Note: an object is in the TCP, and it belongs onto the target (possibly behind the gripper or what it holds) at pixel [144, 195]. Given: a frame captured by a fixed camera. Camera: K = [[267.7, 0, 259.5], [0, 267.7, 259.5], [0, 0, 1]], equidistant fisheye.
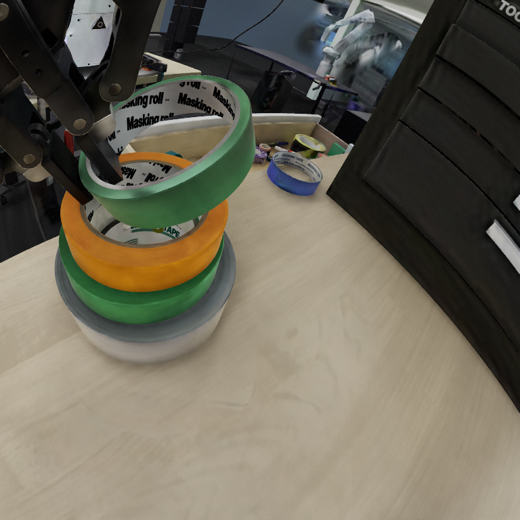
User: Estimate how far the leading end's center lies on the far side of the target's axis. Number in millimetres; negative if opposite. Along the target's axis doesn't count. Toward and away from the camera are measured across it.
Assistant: 1.4
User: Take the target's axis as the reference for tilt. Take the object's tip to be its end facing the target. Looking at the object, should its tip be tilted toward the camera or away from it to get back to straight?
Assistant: toward
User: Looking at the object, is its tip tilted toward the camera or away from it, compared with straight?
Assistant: away
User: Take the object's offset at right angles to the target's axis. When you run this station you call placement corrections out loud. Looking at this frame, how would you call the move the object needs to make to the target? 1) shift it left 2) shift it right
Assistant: 1
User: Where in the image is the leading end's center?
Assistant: (172, 156)
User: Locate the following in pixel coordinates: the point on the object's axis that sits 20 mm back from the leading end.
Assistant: (160, 129)
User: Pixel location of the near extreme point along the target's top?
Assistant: (139, 268)
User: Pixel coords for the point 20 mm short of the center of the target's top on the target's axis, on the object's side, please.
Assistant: (146, 168)
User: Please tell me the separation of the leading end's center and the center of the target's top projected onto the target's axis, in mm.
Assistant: 28.3 mm
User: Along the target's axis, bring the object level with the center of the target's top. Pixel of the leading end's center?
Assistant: (168, 195)
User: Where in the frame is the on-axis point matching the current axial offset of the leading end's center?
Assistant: (146, 156)
